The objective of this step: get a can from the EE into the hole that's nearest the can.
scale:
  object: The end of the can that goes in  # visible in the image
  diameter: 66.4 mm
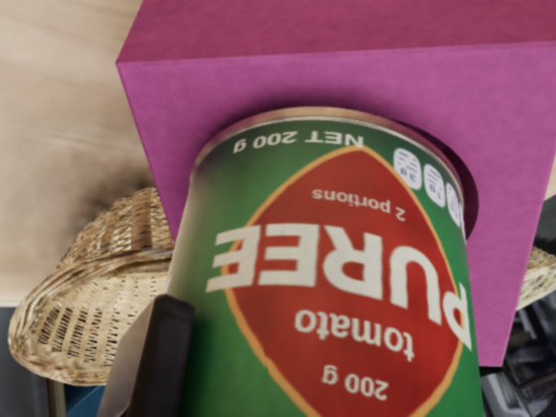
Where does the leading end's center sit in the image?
(322, 201)
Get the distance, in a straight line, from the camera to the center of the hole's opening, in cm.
17.0 cm
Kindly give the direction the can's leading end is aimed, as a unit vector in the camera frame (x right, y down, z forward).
[0.15, -0.73, 0.67]
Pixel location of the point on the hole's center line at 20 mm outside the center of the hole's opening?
(338, 276)
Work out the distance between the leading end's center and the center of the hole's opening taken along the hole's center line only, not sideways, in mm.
4.4 mm
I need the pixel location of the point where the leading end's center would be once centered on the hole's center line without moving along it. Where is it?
(338, 226)
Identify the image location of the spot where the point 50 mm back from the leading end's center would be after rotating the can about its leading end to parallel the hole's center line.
(316, 396)
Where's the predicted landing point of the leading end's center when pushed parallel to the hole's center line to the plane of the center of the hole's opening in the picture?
(322, 188)
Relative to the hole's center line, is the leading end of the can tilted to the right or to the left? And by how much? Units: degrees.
Right, 2.2°
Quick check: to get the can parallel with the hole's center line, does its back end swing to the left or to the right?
Right
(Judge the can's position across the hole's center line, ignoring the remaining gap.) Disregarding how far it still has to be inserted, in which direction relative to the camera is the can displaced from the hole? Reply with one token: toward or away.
toward
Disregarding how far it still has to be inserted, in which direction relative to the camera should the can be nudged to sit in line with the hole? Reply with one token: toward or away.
away
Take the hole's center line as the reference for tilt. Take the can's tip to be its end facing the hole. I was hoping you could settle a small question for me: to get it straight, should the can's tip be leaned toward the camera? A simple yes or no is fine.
No
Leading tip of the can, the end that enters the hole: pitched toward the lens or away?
Toward the lens
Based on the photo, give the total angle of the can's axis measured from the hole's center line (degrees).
5.5°
